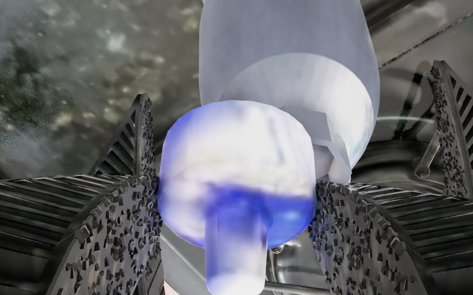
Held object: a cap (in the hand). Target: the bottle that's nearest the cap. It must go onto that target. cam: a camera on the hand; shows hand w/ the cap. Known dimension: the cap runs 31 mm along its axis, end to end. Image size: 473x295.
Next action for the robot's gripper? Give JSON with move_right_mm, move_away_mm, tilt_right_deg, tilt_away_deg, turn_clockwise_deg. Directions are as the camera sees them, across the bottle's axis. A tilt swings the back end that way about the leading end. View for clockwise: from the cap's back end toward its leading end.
{"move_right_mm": 11.7, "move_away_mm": 13.8, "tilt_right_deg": 2, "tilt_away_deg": -16, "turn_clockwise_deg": 0}
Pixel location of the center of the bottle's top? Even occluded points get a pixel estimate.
[295, 180]
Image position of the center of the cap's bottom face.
[238, 151]
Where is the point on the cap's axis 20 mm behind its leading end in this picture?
[236, 234]
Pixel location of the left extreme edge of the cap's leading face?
[163, 154]
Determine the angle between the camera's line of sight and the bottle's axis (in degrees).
36 degrees
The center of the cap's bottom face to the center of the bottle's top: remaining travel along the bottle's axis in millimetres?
8.0 mm
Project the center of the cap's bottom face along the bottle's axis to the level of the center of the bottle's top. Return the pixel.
[238, 130]
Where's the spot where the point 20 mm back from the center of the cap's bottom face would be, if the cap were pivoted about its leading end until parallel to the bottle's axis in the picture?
[238, 213]
